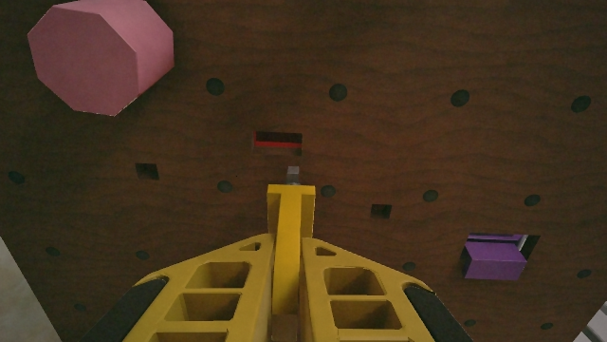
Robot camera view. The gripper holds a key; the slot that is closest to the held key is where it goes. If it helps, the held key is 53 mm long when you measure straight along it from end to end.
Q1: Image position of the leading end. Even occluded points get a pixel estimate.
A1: (292, 184)
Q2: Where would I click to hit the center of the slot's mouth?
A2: (276, 143)
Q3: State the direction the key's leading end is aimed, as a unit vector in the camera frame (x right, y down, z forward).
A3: [0.01, -0.60, 0.80]
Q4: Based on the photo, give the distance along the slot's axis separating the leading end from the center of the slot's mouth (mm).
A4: 9.3
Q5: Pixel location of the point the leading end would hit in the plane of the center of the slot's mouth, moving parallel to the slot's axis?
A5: (293, 169)
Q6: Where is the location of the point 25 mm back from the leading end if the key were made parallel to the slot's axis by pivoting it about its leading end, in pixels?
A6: (289, 233)
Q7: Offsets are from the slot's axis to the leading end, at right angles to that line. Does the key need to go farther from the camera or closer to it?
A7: Closer to the camera, by 10.2 mm.
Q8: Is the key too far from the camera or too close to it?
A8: Too far from the camera, by 10.2 mm.
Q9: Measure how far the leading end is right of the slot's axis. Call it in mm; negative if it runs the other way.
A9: 7.2
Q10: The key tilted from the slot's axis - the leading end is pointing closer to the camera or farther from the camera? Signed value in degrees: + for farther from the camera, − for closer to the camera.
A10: -4
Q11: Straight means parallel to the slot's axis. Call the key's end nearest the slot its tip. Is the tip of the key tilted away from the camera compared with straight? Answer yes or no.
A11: no
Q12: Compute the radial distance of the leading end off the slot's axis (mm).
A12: 12.5
